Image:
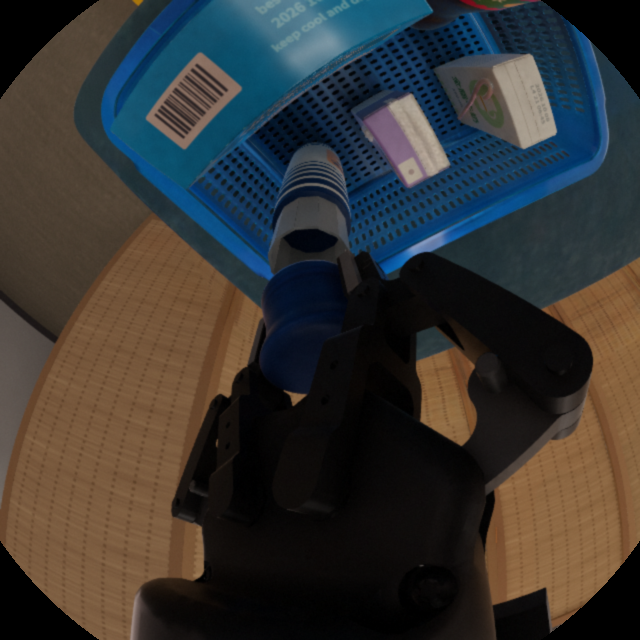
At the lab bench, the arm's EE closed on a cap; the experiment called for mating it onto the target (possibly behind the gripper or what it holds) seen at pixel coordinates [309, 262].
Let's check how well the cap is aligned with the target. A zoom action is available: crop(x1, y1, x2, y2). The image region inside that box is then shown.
crop(220, 170, 430, 380)
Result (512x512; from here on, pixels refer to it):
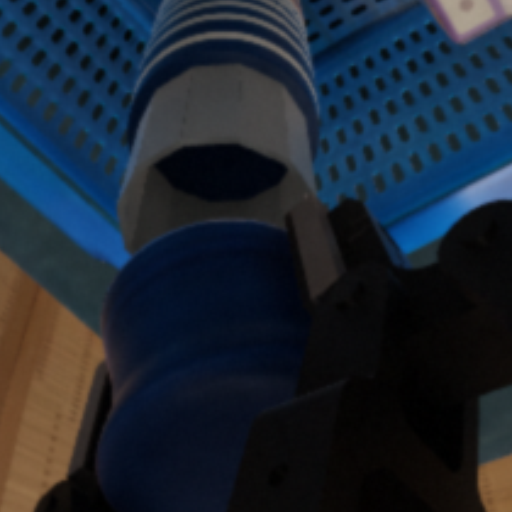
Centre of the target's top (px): [217, 224]
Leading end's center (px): [220, 320]
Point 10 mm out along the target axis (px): [215, 256]
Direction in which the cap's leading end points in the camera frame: [-0.17, -0.70, 0.70]
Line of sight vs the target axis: 37°
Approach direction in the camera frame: [0.00, -0.76, 0.66]
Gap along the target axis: 14 mm
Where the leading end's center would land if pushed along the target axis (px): [222, 273]
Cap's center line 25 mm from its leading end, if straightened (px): [215, 423]
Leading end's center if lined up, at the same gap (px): [215, 269]
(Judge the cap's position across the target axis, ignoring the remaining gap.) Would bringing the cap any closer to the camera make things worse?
No
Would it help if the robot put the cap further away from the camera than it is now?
No
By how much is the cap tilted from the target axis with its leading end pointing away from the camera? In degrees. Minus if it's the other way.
5
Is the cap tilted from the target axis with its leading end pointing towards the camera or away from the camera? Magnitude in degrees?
Away, 5°
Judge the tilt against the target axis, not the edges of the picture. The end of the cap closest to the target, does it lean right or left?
It leans left.
